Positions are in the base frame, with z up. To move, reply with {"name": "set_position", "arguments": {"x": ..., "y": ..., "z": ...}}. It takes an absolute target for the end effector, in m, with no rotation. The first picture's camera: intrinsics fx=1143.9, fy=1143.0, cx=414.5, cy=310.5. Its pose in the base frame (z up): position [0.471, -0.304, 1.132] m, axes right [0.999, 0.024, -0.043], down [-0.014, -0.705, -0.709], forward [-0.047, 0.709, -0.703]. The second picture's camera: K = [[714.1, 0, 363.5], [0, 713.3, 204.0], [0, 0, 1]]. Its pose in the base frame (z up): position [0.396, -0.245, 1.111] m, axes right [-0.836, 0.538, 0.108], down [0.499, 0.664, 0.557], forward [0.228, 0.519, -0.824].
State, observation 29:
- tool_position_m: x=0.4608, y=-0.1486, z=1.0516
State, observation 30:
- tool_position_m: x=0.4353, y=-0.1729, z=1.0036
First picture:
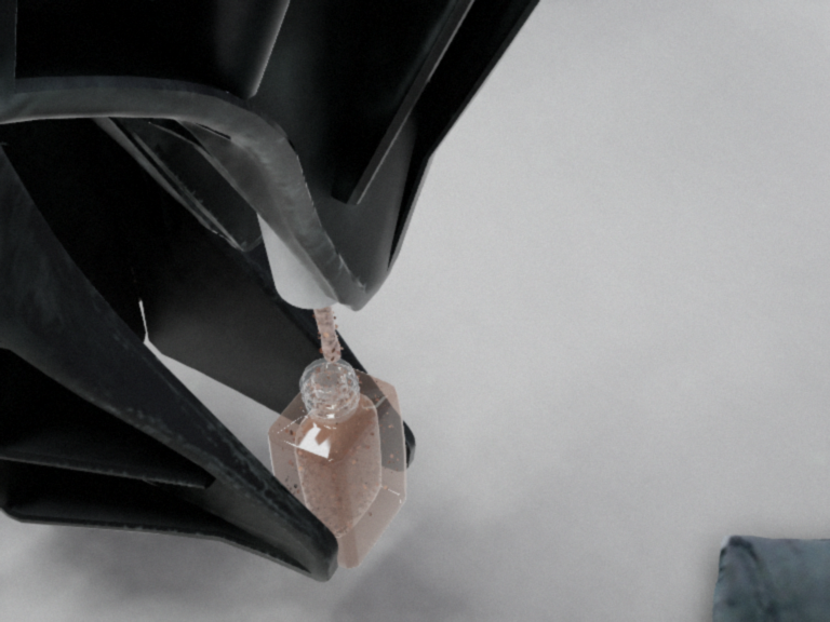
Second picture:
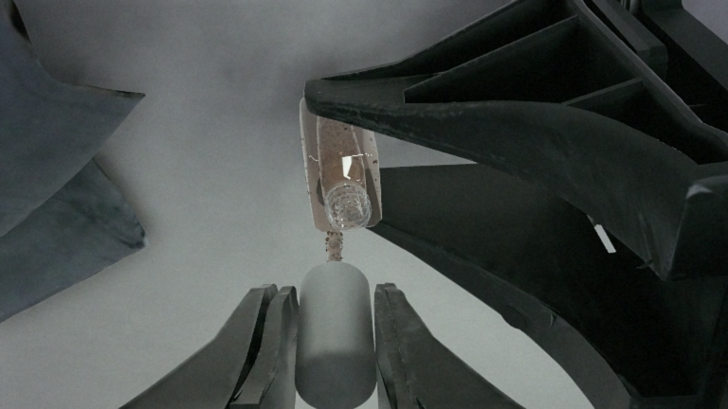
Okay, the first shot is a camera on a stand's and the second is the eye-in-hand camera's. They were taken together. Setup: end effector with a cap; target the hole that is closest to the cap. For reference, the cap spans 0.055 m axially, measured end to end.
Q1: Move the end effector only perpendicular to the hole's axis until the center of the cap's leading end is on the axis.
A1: {"name": "set_position", "arguments": {"x": 0.4327, "y": -0.1681, "z": 1.0036}}

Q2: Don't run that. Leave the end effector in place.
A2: {"name": "set_position", "arguments": {"x": 0.4353, "y": -0.1729, "z": 1.0036}}

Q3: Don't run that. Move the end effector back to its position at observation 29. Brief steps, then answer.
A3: Now at x=0.4353, y=-0.1729, z=1.0036
Move by x=0.0255, y=0.0243, z=0.0480
x: 0.4353 + 0.0255 = 0.4608
y: -0.1729 + 0.0243 = -0.1486
z: 1.0036 + 0.0480 = 1.0516
=> {"name": "set_position", "arguments": {"x": 0.4608, "y": -0.1486, "z": 1.0516}}
